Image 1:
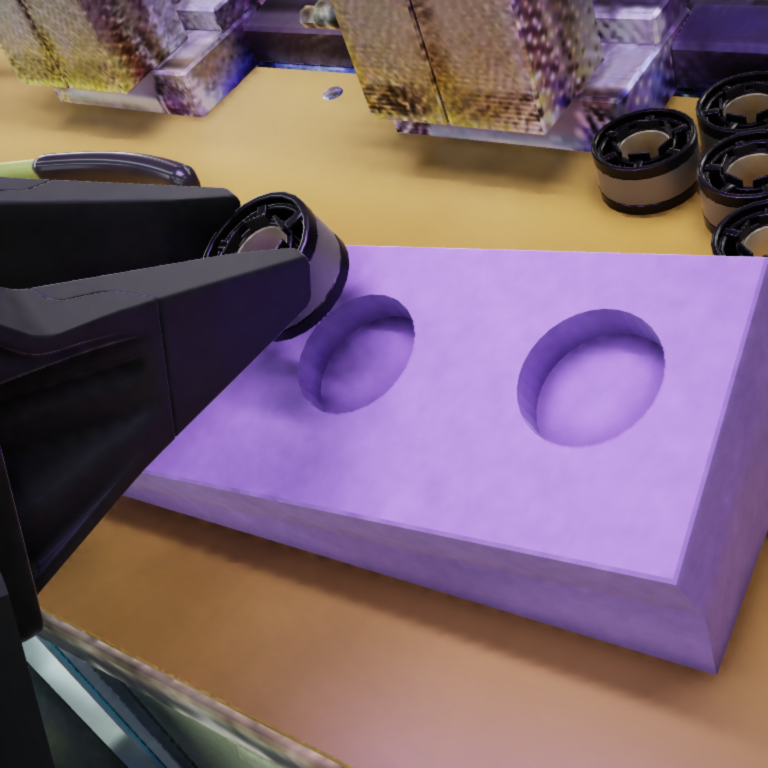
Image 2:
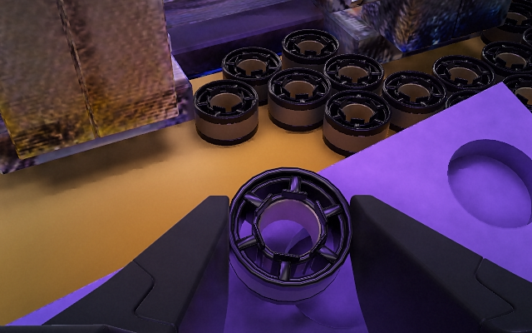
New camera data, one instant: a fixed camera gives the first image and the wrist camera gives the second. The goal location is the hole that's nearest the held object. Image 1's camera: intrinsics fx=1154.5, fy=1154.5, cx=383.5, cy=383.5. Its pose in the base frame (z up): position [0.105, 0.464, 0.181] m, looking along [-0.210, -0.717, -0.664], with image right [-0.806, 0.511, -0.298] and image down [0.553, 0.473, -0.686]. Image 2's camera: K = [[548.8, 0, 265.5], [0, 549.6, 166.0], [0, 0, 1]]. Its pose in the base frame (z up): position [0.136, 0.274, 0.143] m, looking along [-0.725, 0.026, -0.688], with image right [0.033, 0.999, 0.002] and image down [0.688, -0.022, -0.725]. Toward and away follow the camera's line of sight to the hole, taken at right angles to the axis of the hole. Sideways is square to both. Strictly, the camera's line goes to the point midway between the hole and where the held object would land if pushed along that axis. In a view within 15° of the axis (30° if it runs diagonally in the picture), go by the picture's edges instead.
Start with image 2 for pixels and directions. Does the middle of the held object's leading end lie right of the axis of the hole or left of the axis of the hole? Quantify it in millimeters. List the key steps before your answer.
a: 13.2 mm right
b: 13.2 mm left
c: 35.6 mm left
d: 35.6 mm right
Leading end at (285, 247), hole at (337, 270)
Gap along the axis ≈ 11.5 mm
Pushed straight in, it lands at (280, 264)
Its miss has a component of 55.7 px left
Scale that way ≈ 4.21 px/mm
Offset = 55.7 / 4.21 = 13.2 mm
Answer: b
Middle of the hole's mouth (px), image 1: (354, 352)
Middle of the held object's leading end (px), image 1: (294, 285)
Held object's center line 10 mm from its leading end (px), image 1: (265, 258)
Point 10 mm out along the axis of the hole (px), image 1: (327, 327)
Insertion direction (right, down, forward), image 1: [0.50, 0.46, 0.73]
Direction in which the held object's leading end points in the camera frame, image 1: [0.52, 0.45, 0.72]
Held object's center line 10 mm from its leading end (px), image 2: (289, 230)
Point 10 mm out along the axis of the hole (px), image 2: (345, 256)
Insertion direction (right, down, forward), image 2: [-0.06, 0.49, 0.87]
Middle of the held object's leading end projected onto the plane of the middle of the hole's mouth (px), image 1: (325, 314)
